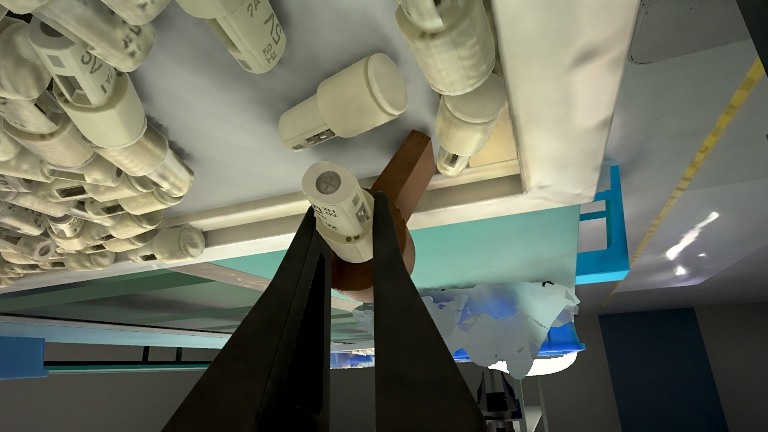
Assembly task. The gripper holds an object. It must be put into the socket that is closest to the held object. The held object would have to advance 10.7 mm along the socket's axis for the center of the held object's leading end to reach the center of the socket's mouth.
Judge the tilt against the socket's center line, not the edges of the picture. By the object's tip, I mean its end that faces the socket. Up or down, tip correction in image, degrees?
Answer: Up 2°

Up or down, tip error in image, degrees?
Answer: Down 2°

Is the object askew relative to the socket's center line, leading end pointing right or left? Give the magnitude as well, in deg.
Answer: Left, 4°

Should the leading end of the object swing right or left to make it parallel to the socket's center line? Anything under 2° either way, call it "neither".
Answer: Right

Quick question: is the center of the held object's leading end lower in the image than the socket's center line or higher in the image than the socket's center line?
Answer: Lower

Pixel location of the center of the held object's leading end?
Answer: (358, 237)

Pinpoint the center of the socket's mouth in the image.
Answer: (352, 237)

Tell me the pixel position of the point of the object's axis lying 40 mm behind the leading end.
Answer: (332, 190)

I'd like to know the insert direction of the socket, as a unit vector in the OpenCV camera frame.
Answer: [0.18, 0.32, 0.93]

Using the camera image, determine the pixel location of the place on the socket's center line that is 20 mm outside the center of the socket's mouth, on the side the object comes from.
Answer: (338, 220)

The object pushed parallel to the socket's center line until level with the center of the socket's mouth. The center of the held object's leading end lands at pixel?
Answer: (364, 245)
